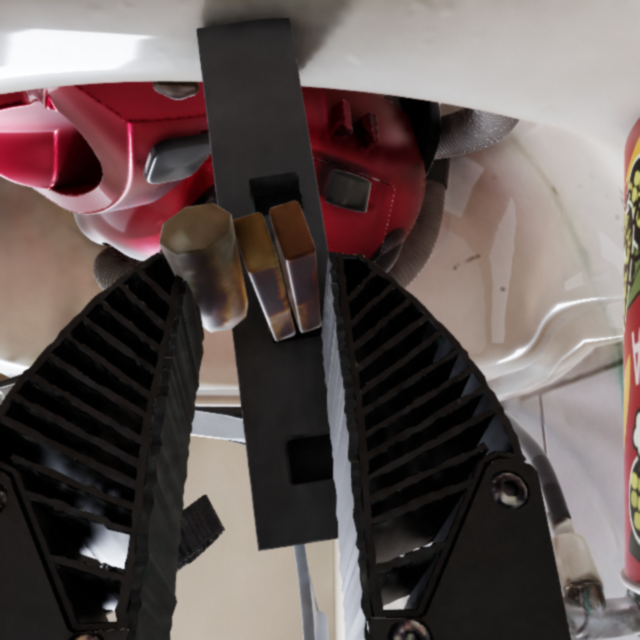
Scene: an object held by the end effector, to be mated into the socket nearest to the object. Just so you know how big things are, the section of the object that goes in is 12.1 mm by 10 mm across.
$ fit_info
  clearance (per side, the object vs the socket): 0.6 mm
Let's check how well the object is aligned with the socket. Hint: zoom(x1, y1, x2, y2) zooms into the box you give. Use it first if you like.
zoom(240, 240, 370, 370)
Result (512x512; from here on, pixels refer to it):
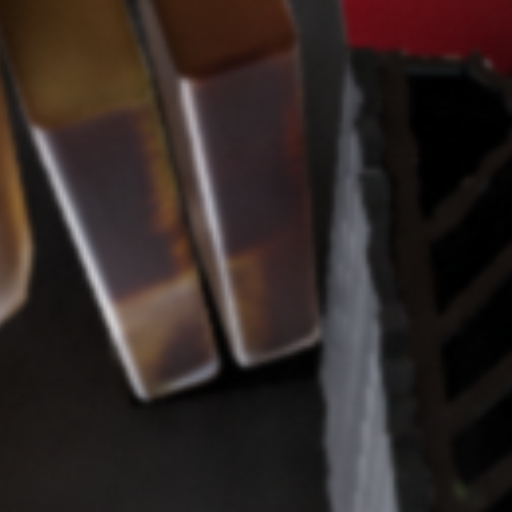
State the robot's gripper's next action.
Turn the object 10 degrees clockwise, as seen from its rear end. Then push it straight in.
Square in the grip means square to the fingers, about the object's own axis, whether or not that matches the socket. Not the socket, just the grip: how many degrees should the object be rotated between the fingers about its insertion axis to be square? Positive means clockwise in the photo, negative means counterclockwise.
18°
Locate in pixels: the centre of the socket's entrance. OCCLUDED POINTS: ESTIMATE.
(212, 306)
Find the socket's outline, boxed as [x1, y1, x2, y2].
[96, 207, 329, 408]
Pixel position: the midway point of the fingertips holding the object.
(86, 227)
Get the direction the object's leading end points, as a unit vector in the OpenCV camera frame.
[0.01, 0.25, 0.97]
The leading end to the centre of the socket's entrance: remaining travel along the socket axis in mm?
1.6 mm
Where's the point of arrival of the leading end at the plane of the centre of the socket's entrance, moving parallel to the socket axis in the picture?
(208, 308)
